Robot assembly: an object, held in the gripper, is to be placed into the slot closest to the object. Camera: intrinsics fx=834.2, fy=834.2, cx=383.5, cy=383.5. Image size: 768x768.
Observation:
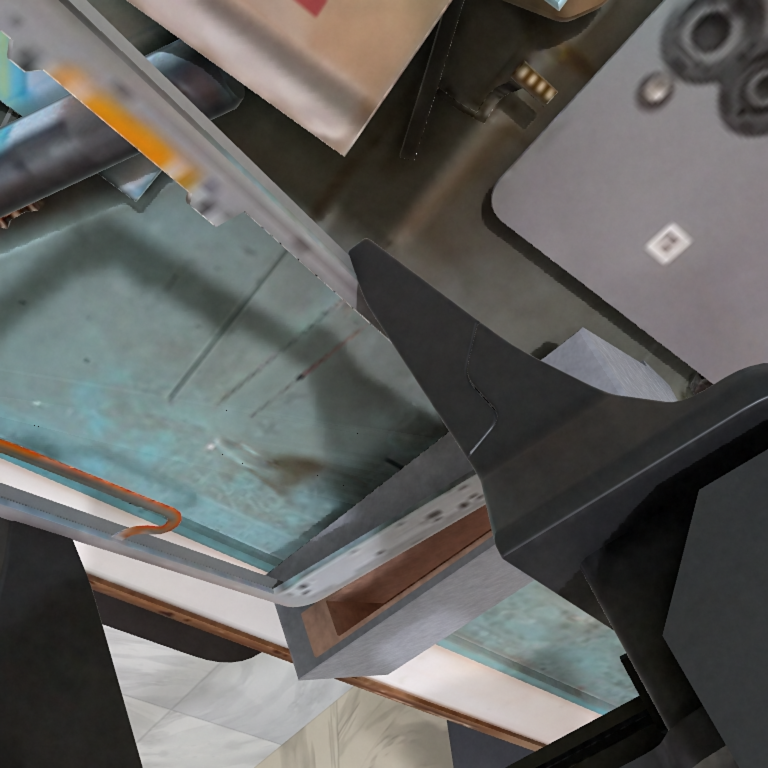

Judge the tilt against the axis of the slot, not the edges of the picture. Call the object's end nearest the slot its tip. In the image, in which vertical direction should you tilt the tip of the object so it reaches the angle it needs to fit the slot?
Up

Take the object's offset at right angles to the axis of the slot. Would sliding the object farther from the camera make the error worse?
No

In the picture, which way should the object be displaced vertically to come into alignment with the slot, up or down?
Down

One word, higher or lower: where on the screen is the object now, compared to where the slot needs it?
higher

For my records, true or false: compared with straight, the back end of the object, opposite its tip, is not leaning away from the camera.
True

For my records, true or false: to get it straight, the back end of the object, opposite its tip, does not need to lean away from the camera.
False

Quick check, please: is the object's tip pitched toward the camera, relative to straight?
No
